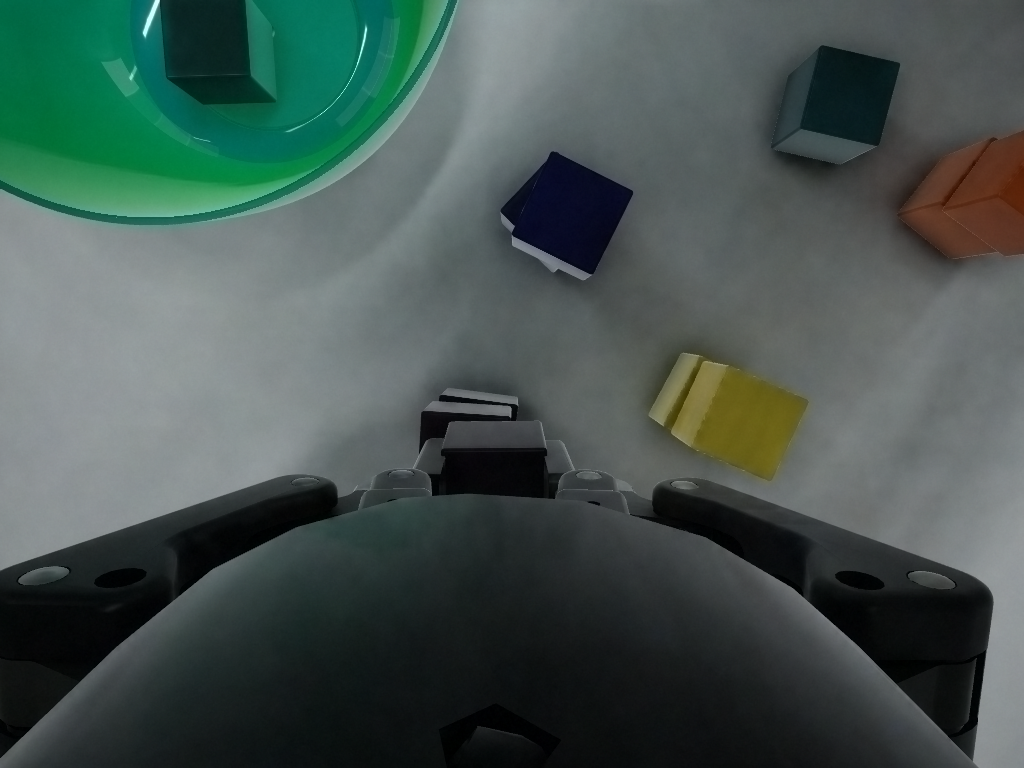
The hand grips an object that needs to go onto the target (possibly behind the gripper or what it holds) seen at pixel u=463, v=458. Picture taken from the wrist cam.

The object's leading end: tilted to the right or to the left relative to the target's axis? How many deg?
left, 1°

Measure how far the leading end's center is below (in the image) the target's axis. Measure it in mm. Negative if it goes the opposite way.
+1.1

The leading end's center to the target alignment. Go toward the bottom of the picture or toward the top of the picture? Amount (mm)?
up, 1.1 mm

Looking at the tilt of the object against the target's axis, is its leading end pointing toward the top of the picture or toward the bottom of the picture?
up

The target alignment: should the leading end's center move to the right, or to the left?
left

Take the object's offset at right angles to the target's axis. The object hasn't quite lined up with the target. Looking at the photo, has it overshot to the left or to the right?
It has overshot to the right.

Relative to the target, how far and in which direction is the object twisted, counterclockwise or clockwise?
It's twisted 4° counterclockwise.

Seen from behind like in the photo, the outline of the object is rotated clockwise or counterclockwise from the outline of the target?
counterclockwise

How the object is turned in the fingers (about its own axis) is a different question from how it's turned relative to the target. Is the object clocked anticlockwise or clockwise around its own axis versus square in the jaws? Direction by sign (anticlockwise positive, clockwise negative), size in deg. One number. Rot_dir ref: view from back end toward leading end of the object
+1
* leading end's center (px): [495, 464]
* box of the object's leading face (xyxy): [448, 420, 541, 507]
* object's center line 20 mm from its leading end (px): [494, 491]
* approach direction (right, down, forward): [0.00, -0.09, 1.00]

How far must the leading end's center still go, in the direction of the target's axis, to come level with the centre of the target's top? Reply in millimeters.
Hard to tell from nearly end-on: about 0 to 9 mm. A side view would settle it.
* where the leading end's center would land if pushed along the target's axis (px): [495, 462]
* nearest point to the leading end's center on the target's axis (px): [462, 460]
